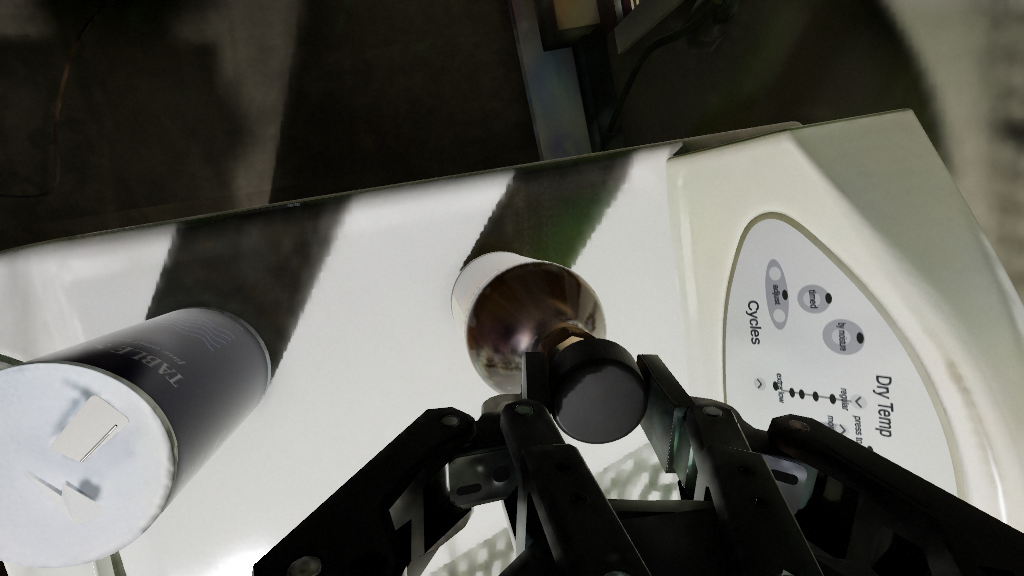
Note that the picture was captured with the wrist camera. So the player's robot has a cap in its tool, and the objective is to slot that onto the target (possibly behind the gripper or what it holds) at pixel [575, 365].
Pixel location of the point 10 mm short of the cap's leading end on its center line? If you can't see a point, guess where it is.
(597, 395)

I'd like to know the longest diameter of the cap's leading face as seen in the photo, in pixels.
93

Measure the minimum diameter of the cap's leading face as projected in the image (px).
81

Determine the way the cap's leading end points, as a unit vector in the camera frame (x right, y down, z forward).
[0.00, -0.33, 0.95]

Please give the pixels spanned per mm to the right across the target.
2.6

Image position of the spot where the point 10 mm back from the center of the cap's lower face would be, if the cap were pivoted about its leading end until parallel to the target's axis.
(603, 389)

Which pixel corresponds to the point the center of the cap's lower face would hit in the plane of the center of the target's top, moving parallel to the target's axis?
(575, 365)

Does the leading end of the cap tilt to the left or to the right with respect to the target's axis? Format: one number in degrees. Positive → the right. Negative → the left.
10

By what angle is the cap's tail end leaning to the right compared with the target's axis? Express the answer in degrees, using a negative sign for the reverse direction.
-10

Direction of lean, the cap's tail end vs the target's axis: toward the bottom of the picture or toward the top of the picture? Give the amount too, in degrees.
12 deg down

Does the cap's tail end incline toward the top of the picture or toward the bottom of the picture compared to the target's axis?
down
